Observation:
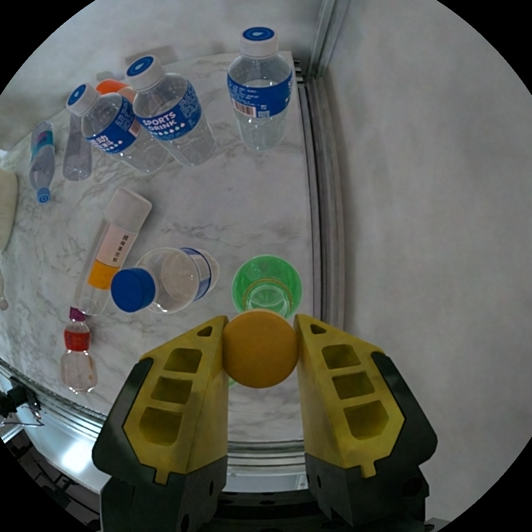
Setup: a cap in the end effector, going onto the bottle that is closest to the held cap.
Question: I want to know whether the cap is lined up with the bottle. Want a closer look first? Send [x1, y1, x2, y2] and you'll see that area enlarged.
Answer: [180, 260, 320, 400]
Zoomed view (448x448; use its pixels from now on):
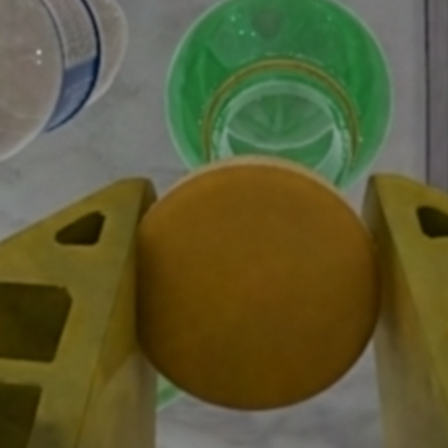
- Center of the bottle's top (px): (281, 153)
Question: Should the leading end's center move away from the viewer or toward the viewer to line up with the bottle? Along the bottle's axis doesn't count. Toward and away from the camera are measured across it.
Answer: Toward
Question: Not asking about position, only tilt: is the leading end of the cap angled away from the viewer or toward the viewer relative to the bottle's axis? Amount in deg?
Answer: Away, 11.1°
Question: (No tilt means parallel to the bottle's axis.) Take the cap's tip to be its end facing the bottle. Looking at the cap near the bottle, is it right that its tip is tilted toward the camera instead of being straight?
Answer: No
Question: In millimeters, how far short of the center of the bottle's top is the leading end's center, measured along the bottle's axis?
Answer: Unclear from nearly end-on: about 27 to 40 mm. A look from the side would help.
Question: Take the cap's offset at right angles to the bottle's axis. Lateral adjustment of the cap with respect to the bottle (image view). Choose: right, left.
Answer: Right
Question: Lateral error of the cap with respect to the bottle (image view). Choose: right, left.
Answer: Left
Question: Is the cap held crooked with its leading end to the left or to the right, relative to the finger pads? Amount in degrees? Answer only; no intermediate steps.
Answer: Right, 0.6°
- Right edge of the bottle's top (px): (352, 154)
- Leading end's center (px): (253, 271)
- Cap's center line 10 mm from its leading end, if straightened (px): (251, 305)
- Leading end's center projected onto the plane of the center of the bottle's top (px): (259, 187)
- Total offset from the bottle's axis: 7.3 mm
